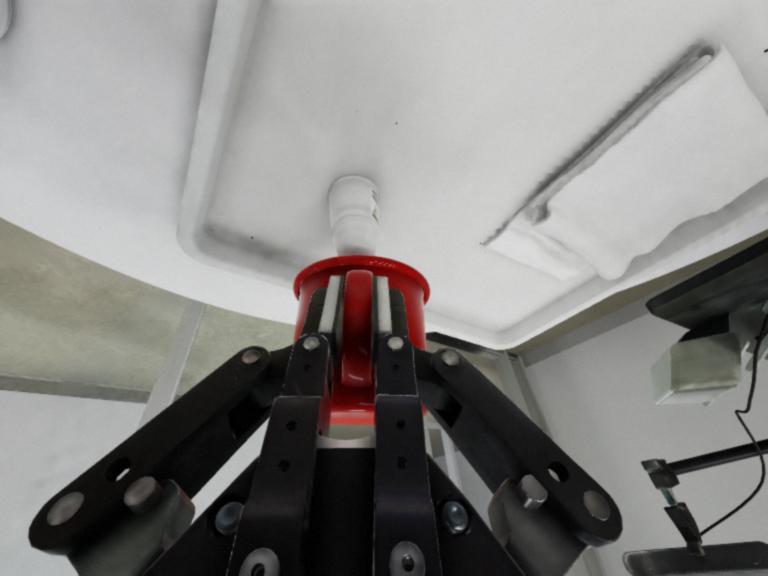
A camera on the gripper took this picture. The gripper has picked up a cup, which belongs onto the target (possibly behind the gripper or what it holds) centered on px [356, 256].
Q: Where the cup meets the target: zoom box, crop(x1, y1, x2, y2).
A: crop(240, 170, 500, 430)
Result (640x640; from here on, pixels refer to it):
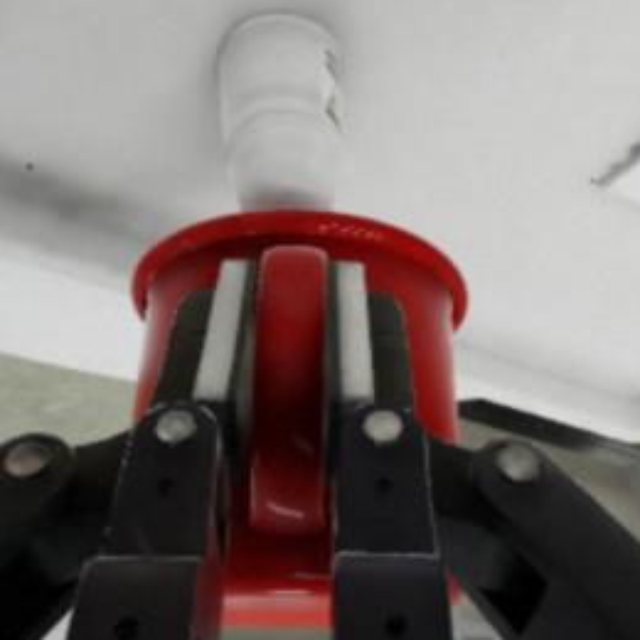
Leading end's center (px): (301, 298)
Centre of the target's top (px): (287, 213)
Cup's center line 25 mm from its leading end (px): (298, 381)
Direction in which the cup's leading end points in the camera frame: [0.00, -0.87, 0.49]
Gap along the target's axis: 26.3 mm
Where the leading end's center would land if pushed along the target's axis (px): (298, 230)

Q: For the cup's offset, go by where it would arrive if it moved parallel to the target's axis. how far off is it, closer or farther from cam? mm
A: farther, 7.3 mm

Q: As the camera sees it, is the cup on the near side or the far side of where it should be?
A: the far side

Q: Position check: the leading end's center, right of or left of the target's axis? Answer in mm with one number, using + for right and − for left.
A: 3.2

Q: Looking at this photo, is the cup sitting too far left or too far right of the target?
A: It's sitting too far right.

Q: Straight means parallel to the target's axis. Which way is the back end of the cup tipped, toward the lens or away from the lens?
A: Away from the lens

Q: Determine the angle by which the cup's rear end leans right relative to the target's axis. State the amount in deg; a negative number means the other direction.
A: -4

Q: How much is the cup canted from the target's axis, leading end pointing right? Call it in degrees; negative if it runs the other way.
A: 4
